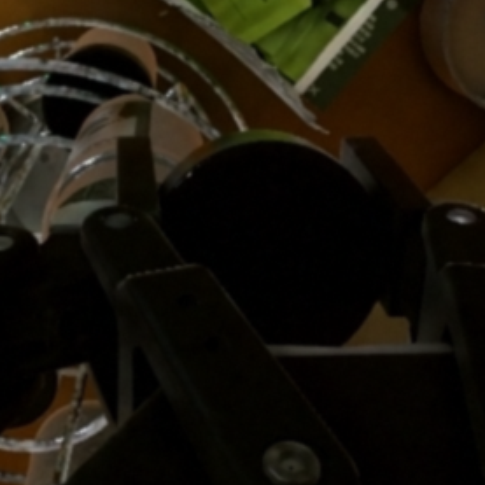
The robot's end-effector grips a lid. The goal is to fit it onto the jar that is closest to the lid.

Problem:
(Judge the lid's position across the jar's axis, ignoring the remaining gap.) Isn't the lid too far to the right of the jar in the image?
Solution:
Yes

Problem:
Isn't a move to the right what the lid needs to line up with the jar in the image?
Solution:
No

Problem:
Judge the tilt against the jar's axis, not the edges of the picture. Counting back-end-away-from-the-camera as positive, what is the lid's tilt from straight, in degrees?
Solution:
-4 degrees

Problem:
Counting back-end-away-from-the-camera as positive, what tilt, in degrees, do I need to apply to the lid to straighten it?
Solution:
4 degrees

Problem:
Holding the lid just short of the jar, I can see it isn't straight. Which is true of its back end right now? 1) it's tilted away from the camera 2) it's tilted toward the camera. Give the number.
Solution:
2

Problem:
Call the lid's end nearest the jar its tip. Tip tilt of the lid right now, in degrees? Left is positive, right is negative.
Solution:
+3°

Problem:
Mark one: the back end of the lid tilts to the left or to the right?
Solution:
right

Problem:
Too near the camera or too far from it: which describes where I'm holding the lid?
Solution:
Too near the camera.
